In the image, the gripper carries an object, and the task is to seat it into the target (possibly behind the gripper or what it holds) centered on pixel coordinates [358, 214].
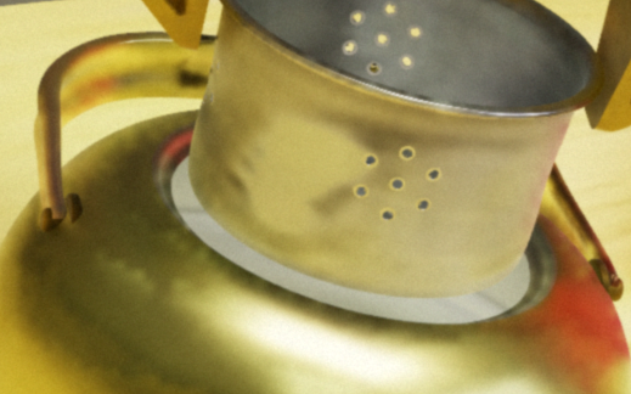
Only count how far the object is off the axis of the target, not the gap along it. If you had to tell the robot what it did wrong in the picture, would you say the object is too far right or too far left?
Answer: I'd say it's too far left.
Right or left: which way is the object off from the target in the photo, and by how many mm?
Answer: Left, 1 mm
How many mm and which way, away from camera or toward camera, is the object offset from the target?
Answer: 8 mm toward the camera.
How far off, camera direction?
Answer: 8 mm too close to the camera.
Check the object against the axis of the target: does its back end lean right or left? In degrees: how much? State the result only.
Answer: 0°
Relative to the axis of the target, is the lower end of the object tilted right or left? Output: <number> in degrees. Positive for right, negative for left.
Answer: 0
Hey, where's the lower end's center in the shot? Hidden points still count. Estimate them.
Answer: [351, 222]
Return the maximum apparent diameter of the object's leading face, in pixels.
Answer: 322 px
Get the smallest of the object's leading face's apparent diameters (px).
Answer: 137 px
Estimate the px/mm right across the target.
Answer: 5.2
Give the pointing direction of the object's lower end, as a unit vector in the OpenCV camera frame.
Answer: [-0.26, 0.86, 0.43]
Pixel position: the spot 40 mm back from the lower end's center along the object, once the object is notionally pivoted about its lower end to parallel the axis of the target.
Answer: [407, 32]
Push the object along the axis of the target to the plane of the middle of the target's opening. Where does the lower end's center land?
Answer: [348, 230]
